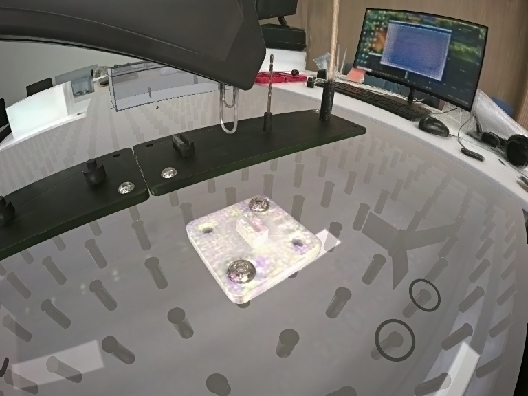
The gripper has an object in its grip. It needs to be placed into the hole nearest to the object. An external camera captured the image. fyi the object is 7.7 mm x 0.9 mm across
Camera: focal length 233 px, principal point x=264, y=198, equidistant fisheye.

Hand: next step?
Twist the object 9° clockwise, as seen from its upper end. Shift the object 7 mm to the right and 3 mm toward the viewer. Then push it straight in.

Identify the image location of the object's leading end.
x=228, y=133

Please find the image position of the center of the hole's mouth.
x=251, y=222

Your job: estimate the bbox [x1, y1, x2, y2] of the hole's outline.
[241, 214, 262, 232]

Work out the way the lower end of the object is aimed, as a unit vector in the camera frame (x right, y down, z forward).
[-0.07, 0.81, 0.58]

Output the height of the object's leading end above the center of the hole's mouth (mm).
32 mm

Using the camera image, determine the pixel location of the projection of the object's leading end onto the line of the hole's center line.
x=254, y=137
